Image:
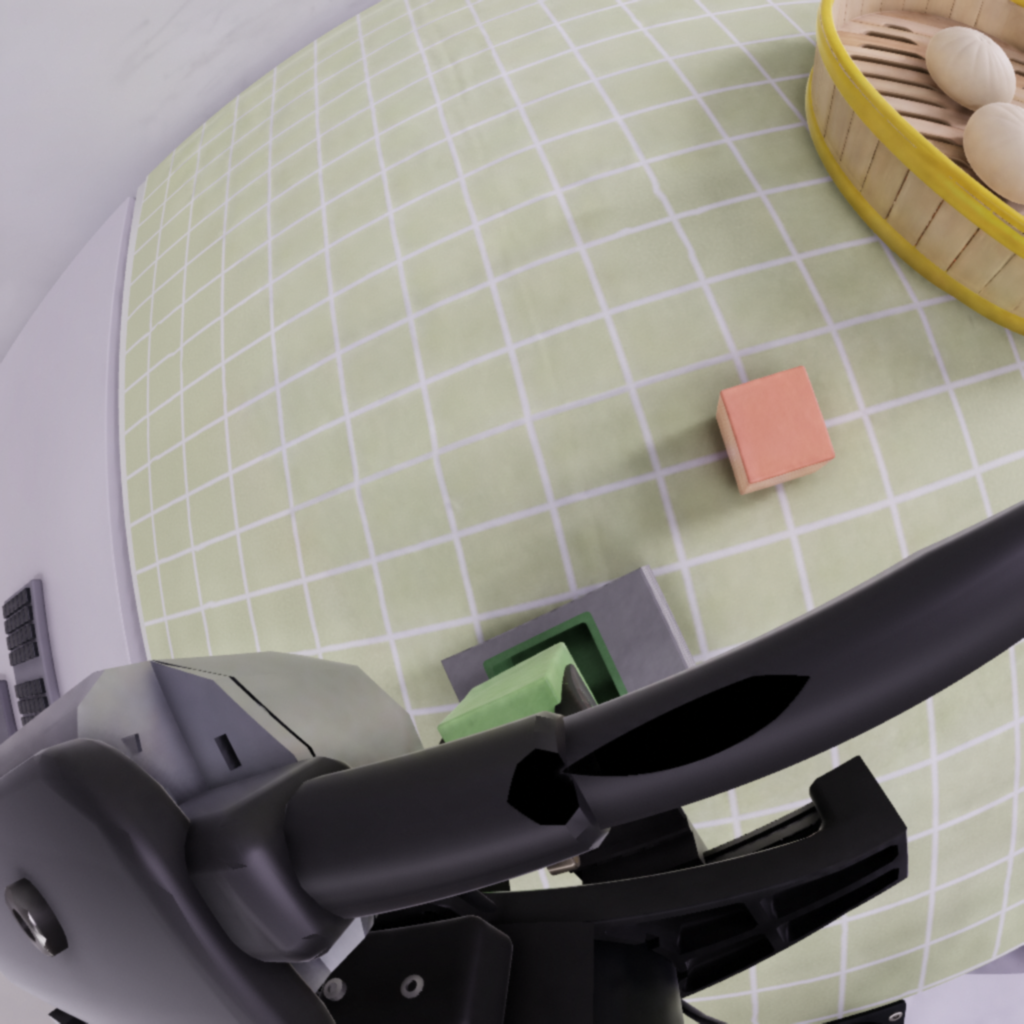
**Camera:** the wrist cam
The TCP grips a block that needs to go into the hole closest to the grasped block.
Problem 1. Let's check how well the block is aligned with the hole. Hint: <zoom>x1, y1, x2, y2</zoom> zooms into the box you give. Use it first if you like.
<zoom>410, 600, 690, 880</zoom>
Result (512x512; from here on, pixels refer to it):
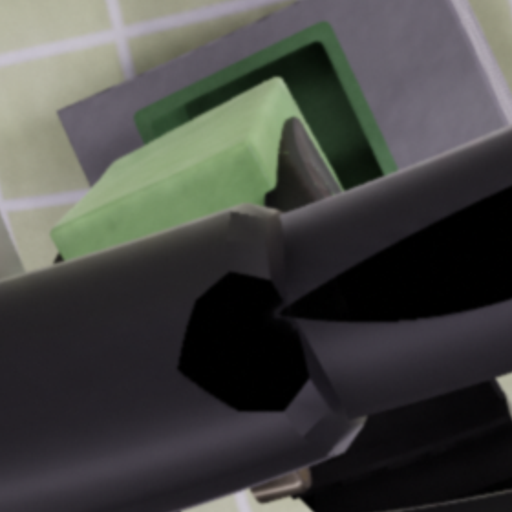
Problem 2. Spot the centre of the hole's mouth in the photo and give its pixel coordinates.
(271, 170)
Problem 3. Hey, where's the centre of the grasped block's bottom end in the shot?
(238, 202)
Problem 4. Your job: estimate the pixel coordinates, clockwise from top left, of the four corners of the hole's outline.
(144, 117), (320, 38), (405, 221), (224, 288)
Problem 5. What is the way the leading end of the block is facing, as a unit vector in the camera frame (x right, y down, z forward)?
[0.23, 0.02, 0.97]
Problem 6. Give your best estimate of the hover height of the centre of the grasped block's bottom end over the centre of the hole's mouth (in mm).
21.8
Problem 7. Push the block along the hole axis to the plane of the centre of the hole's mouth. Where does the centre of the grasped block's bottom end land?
(269, 171)
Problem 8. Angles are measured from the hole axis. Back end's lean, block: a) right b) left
a
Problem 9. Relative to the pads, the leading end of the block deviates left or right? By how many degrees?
Hard to tell from this view: probably between 37° left and 18° right. I'd look again from closer, or from another side.
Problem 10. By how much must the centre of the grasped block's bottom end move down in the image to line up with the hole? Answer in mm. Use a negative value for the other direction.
-0.2
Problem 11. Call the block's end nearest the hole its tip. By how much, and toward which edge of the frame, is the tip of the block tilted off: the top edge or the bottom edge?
3° toward the top edge
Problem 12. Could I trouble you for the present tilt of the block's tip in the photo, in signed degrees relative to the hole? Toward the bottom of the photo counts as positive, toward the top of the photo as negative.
-3°
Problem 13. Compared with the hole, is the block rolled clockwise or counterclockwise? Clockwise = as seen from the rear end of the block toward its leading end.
counterclockwise
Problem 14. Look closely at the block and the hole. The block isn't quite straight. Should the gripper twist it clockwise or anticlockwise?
clockwise
